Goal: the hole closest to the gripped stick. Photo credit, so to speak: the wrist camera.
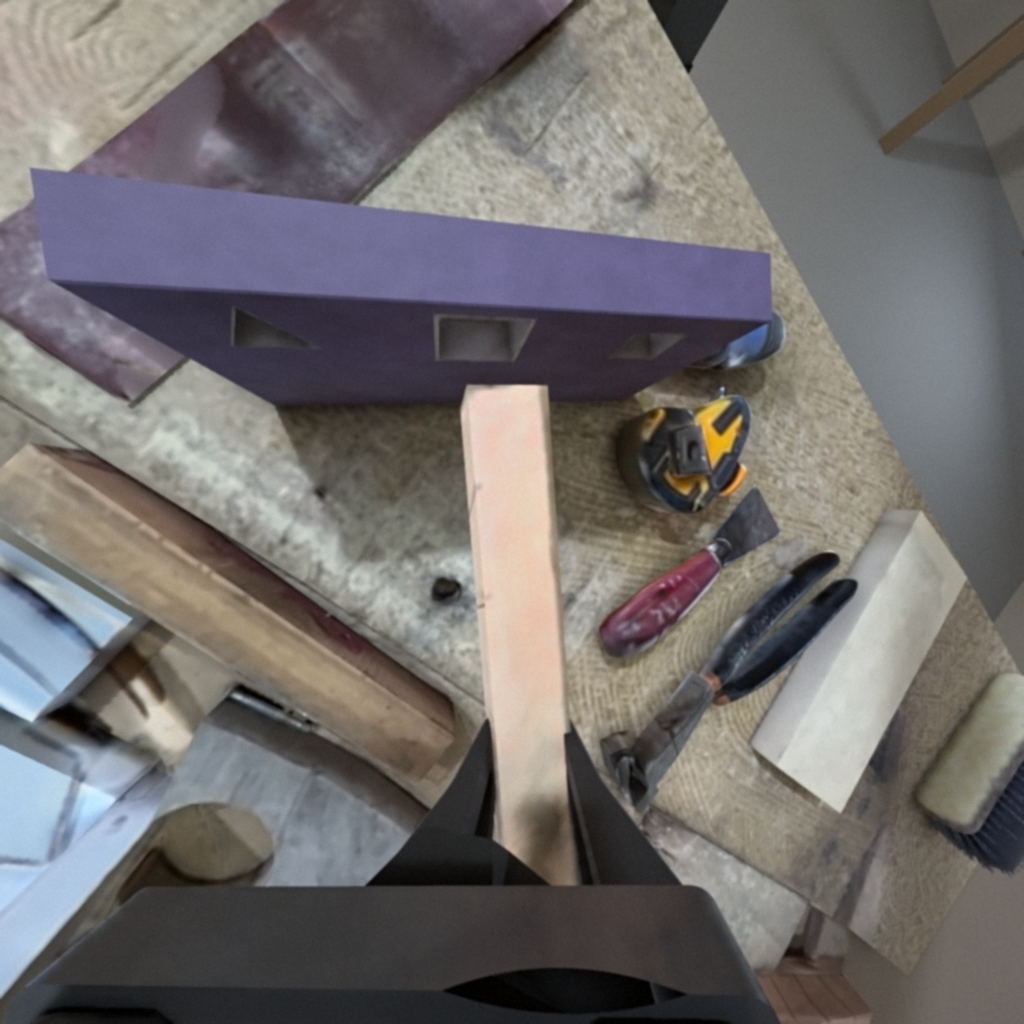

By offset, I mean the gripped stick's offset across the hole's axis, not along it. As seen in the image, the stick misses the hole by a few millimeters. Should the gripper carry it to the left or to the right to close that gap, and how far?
To the left, 5.5 mm
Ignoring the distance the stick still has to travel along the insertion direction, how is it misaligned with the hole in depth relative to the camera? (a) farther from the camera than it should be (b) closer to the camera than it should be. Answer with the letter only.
b
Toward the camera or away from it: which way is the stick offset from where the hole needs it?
Toward
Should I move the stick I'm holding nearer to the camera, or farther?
I should move it farther.
